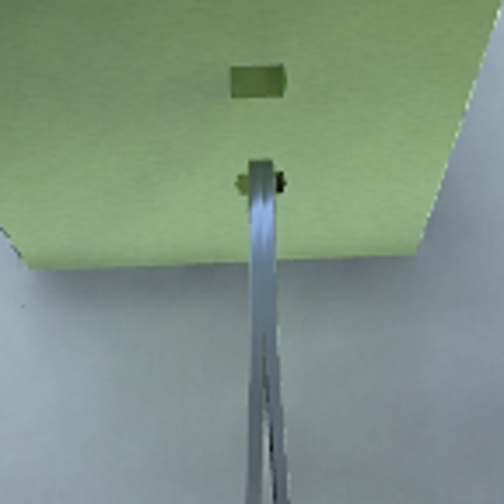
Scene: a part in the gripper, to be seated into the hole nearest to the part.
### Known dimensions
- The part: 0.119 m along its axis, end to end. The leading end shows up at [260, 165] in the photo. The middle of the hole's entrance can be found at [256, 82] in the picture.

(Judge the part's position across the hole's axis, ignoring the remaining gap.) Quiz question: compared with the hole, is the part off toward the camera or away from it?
Toward it
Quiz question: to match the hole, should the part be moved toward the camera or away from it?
Away from it
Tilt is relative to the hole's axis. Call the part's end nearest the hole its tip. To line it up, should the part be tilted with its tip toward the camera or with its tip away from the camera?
Tilt it 7.6° with its tip toward the camera.
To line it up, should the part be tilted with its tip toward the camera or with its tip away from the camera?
Tilt it 7.6° with its tip toward the camera.
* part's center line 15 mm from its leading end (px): [264, 332]
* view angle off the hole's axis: 73.3°
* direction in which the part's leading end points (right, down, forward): [-0.01, -0.94, 0.35]
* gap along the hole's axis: 0.0080 m
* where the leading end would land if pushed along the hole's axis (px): [256, 76]
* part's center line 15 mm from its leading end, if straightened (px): [268, 337]
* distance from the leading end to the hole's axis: 0.0018 m
